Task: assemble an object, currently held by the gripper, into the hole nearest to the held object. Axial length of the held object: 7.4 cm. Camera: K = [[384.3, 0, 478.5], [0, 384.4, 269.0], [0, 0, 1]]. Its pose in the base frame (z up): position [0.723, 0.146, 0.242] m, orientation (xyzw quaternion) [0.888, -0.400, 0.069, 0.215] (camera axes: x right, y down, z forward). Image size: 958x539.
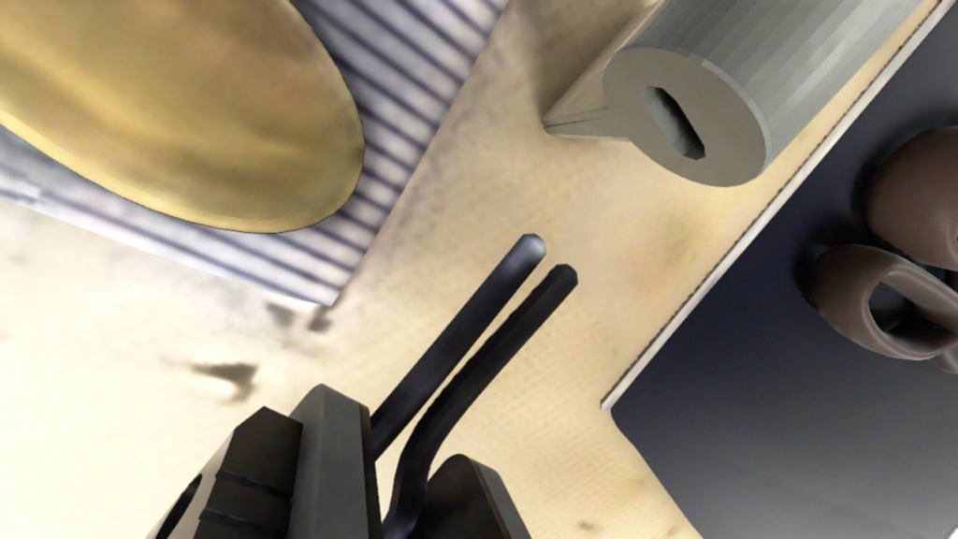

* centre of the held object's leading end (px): x=557, y=253
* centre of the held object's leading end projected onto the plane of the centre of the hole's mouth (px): x=680, y=118
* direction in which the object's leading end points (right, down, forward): [0.66, -0.75, 0.02]
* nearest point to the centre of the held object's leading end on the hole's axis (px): x=555, y=254
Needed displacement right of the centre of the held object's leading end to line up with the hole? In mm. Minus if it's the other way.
-0.1
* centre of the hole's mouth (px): x=673, y=124
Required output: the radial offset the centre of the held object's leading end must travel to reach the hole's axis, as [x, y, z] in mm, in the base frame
[0.0, -1.1, -2.0]
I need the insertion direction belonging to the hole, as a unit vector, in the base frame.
[1.00, 0.00, 0.00]
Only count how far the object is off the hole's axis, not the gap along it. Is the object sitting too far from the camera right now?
No
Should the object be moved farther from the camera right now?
Yes
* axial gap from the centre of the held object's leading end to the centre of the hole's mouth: 25.6 mm
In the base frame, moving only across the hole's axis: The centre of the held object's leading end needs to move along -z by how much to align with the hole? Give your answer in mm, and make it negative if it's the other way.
2.0
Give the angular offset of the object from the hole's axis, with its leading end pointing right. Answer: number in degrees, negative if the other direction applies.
-1.1
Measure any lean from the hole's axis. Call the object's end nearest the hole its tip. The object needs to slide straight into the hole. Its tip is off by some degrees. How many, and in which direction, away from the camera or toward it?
3.7 degrees, away from the camera.
